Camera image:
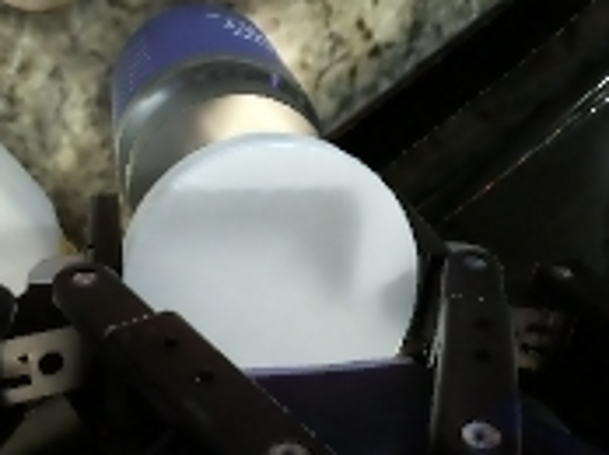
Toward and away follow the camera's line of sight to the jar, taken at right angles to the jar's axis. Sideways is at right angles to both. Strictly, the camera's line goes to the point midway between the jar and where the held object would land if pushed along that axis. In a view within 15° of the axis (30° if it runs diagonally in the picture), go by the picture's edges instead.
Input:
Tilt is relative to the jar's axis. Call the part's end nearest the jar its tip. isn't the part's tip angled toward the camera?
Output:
no
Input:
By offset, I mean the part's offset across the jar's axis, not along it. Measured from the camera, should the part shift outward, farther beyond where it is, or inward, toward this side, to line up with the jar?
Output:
Outward
